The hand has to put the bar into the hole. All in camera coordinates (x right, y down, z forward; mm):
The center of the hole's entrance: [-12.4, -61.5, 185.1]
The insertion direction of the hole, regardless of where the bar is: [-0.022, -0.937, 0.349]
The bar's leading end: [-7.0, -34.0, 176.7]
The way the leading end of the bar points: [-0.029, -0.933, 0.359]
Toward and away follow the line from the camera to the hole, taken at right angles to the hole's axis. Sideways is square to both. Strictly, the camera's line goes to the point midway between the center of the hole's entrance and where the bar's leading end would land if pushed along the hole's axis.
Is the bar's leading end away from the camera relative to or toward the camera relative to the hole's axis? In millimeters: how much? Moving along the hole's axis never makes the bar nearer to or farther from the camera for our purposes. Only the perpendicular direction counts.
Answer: Away, 1.4 mm
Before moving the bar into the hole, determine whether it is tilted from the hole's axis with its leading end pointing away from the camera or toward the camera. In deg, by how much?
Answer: Away, 1 deg
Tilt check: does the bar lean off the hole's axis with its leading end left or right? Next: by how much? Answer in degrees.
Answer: 0 deg
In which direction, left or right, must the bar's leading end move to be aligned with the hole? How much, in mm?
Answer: Left, 4.8 mm
